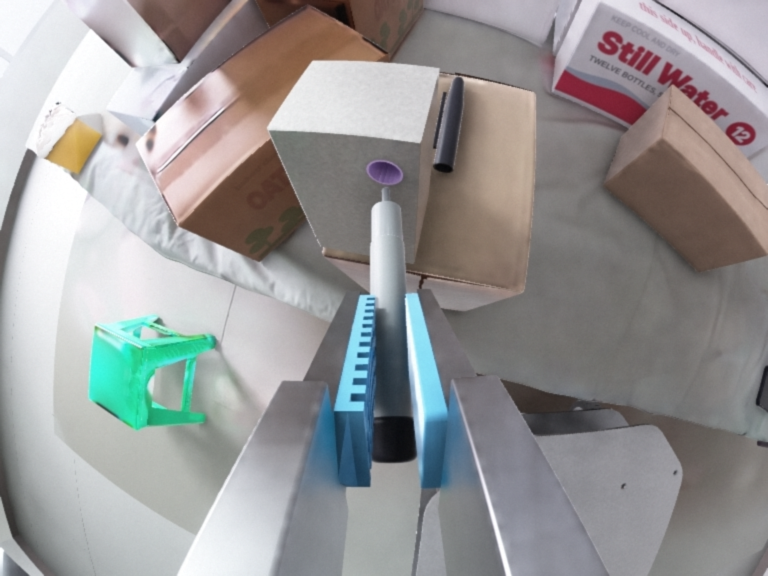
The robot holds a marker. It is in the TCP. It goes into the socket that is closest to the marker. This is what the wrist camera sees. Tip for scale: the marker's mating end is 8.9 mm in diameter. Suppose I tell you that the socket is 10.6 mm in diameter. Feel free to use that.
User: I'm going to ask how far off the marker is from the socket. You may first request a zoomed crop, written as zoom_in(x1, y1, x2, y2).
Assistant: zoom_in(310, 110, 440, 240)
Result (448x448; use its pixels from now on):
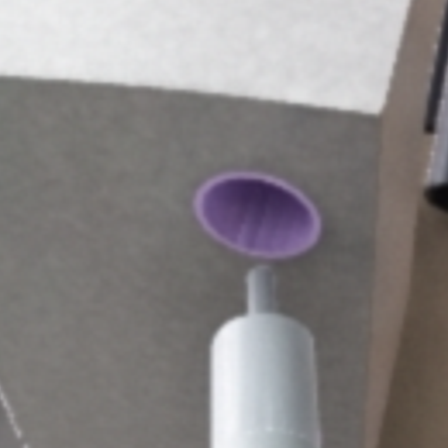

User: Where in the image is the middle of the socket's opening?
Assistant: (257, 216)

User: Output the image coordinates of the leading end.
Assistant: (261, 268)

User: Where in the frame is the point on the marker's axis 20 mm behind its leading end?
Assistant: (266, 442)

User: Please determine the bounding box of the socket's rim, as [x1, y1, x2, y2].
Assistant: [201, 177, 313, 252]

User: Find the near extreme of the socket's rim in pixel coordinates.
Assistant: (267, 181)

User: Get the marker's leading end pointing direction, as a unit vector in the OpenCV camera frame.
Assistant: [-0.02, -0.90, 0.44]

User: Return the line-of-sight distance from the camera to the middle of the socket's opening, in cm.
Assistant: 10.9 cm

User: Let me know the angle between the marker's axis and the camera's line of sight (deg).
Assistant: 46.8°

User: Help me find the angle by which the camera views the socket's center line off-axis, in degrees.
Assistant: 51.3°

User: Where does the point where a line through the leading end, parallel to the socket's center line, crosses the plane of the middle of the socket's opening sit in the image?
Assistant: (268, 244)

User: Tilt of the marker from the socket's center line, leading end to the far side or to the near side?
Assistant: far side

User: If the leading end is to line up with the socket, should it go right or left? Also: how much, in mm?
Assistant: left, 1.8 mm

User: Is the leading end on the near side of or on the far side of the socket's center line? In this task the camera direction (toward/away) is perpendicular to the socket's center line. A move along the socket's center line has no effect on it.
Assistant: far side

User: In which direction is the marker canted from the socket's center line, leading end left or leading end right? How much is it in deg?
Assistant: left, 13.0°

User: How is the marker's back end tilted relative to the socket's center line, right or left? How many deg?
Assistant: right, 13.0°

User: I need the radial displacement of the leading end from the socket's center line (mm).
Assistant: 4.1 mm
